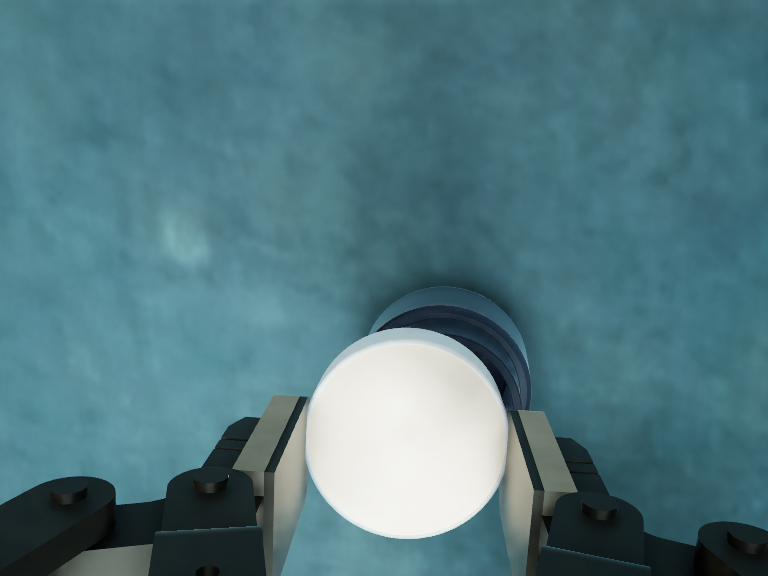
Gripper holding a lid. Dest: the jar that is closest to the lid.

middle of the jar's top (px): [439, 411]
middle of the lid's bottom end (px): [407, 422]
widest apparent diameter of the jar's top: 165 px
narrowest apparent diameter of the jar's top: 150 px
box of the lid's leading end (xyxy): [311, 327, 504, 514]
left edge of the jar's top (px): [357, 397]
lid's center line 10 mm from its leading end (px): [406, 438]
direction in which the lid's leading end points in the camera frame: [0.05, -0.14, 0.99]
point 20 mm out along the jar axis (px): [434, 453]
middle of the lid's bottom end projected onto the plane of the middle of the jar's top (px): [411, 402]
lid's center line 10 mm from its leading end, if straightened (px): [402, 444]
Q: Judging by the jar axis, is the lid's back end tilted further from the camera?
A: no
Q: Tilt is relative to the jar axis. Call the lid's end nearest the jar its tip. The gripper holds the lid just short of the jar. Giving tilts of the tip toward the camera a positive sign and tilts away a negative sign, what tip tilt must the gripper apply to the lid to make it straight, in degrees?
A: +7.6°
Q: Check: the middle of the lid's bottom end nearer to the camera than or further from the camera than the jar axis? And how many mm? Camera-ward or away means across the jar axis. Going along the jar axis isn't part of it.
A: nearer, 1.0 mm
